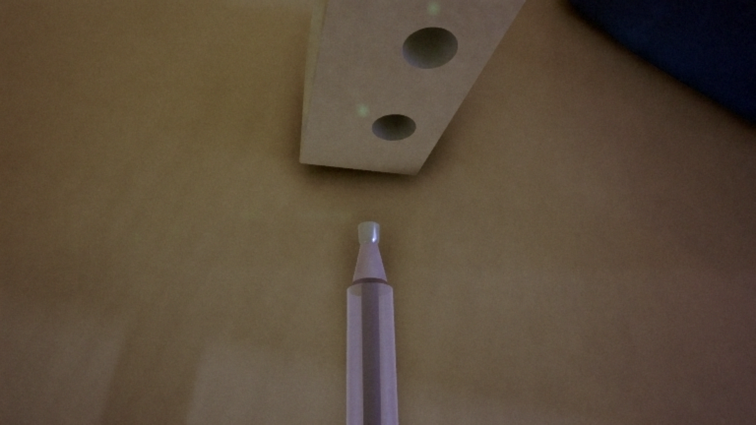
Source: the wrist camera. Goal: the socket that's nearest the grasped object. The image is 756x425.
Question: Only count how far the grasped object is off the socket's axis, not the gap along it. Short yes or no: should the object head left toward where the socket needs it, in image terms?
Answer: No

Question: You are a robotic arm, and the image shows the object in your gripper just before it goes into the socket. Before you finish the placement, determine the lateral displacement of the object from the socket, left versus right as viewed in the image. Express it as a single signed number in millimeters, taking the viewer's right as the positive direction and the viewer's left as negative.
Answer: -7 mm

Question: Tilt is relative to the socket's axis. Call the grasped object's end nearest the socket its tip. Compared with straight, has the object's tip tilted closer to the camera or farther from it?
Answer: Farther from the camera.

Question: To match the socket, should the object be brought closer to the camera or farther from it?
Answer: Farther

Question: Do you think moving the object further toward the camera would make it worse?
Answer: Yes

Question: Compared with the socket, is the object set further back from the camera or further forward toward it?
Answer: Further forward
